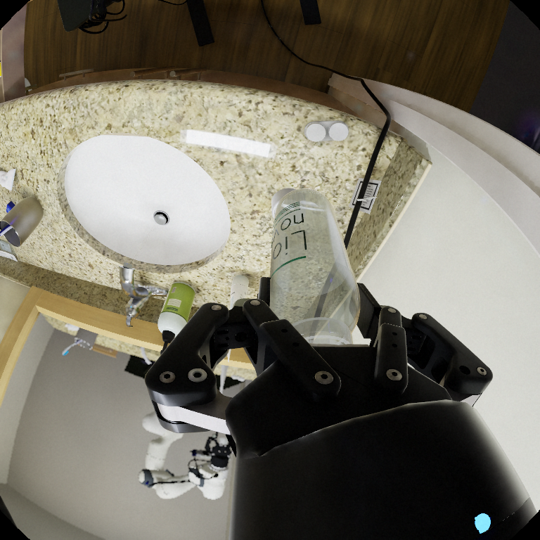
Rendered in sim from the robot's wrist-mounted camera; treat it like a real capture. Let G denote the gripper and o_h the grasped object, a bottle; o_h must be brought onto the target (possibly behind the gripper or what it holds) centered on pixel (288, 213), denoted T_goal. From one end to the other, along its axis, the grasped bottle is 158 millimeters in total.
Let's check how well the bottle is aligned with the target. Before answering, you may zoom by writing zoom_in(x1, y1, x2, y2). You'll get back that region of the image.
zoom_in(220, 160, 380, 320)
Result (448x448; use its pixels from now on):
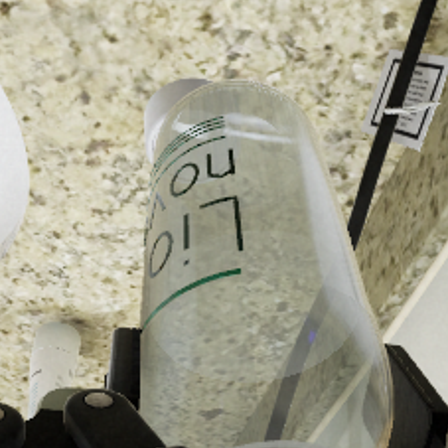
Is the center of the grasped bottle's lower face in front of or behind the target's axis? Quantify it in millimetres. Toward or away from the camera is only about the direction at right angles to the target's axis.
3.3 mm in front
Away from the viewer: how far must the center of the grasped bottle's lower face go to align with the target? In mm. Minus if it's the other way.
3.3
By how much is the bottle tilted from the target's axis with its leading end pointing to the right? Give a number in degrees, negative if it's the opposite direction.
-1
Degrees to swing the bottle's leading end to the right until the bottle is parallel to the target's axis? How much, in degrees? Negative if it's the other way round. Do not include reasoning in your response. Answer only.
1
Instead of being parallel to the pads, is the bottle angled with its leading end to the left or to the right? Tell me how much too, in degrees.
0 degrees
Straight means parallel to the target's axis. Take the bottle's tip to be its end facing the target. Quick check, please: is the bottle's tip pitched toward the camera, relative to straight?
No
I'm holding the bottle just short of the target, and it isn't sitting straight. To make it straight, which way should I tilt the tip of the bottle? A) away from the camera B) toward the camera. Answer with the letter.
B
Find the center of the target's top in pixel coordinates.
[193, 148]
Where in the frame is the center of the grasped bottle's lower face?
[236, 148]
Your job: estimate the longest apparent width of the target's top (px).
93
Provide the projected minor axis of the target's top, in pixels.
76
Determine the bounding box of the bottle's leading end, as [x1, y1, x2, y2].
[156, 77, 314, 211]
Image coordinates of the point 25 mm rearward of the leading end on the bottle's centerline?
[241, 189]
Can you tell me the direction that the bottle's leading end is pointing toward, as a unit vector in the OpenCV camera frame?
[0.04, -0.71, 0.71]
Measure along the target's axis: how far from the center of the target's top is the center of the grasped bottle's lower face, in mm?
5.8 mm
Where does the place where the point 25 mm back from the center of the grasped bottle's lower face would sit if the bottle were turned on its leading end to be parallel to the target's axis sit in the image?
[240, 191]
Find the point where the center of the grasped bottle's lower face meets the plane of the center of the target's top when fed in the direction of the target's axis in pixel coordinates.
[235, 138]
